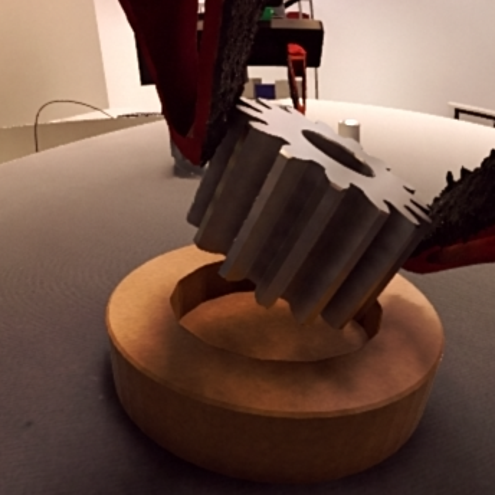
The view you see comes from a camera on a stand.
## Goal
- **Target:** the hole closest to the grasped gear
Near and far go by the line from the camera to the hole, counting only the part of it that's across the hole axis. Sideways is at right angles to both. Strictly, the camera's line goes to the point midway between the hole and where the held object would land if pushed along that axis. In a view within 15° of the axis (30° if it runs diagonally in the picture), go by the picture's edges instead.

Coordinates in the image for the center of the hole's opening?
[277, 297]
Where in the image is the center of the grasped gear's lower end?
[280, 254]
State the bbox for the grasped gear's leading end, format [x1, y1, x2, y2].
[187, 195, 362, 330]
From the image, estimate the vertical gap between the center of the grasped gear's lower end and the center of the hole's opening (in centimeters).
1.06 cm
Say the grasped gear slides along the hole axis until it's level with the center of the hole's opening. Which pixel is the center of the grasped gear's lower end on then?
[277, 299]
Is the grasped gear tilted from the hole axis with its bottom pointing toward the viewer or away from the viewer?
Away
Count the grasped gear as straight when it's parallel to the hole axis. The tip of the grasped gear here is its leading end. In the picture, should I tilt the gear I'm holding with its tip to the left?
No
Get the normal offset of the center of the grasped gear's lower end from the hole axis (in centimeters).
0.08 cm
